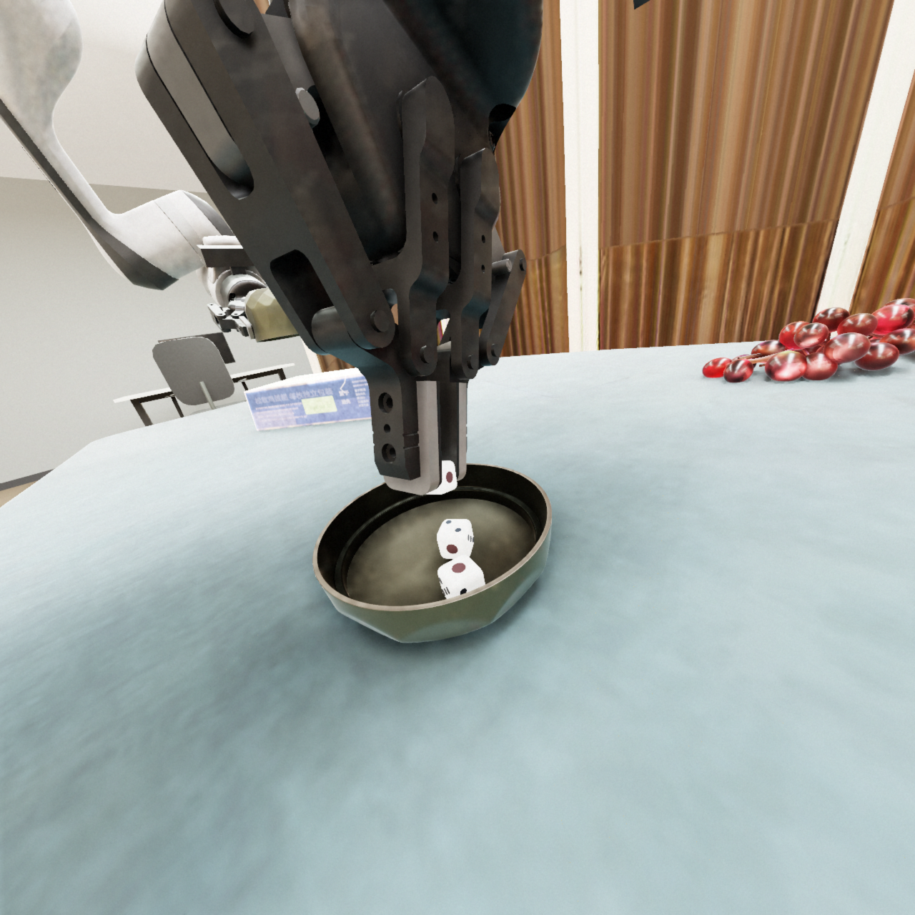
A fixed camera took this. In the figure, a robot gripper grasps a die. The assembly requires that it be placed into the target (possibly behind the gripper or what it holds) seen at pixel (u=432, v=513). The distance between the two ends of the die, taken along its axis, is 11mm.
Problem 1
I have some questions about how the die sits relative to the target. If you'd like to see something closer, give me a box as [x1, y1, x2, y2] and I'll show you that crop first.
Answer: [180, 260, 660, 740]
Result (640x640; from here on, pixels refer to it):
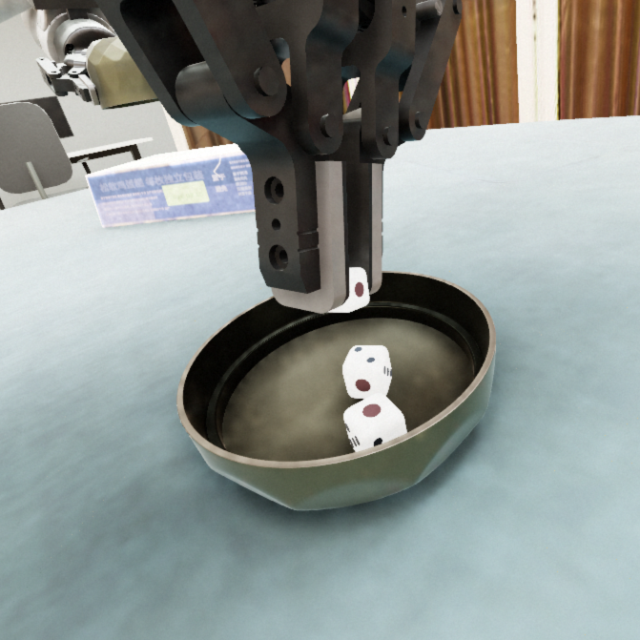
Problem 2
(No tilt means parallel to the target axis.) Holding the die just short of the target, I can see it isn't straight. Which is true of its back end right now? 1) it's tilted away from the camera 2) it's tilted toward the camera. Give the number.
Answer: 1
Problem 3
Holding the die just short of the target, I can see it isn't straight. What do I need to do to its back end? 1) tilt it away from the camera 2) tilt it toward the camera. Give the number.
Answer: 2
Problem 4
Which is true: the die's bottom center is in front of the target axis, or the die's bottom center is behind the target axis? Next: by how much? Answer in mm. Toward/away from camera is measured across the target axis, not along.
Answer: 5 mm behind
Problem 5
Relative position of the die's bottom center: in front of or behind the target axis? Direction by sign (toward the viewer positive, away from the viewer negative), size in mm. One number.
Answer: -5
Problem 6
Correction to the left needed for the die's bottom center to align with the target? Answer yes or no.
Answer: Yes
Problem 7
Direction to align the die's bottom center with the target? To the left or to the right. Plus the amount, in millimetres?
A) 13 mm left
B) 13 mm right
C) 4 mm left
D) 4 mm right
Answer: C
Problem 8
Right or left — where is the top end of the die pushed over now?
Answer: It is pushed over to the right.
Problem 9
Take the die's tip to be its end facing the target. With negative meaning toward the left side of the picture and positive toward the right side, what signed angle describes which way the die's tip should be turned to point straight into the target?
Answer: +5°
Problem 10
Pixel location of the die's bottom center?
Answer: (346, 309)
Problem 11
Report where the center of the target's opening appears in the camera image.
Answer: (336, 337)
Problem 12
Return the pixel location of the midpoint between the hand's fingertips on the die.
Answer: (327, 272)
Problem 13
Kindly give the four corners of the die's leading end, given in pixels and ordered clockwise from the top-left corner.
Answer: (318, 313), (343, 304), (372, 304), (349, 314)
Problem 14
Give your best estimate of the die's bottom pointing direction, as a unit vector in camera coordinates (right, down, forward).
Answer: [0.13, 0.99, 0.11]
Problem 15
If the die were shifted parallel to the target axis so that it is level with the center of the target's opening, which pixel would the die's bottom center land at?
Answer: (349, 324)
